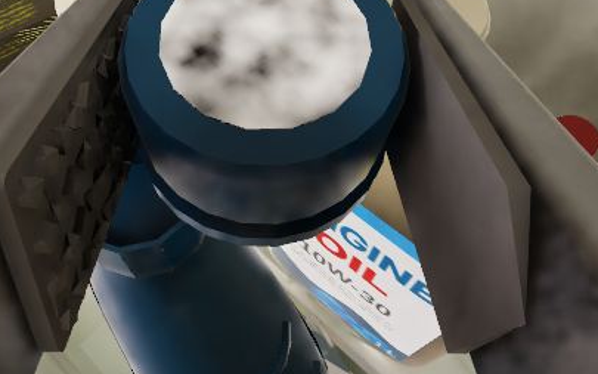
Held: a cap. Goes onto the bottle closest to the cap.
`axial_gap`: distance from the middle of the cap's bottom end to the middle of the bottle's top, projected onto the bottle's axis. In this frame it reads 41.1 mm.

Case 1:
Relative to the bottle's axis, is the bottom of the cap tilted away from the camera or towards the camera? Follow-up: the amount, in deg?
3 degrees away

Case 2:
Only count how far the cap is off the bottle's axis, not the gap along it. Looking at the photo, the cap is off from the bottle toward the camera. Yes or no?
Yes

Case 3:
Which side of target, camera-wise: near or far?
Near.

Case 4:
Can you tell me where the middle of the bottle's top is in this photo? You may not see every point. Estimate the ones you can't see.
(132, 181)

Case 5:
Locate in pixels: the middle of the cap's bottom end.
(262, 127)

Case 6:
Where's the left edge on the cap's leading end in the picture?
(142, 158)

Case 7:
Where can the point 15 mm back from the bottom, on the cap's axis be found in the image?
(264, 79)

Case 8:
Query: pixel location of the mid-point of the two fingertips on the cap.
(264, 51)

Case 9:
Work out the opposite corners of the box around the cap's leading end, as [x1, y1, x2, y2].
[140, 32, 383, 246]

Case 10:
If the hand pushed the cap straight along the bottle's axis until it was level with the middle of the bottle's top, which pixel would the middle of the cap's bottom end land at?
(262, 217)
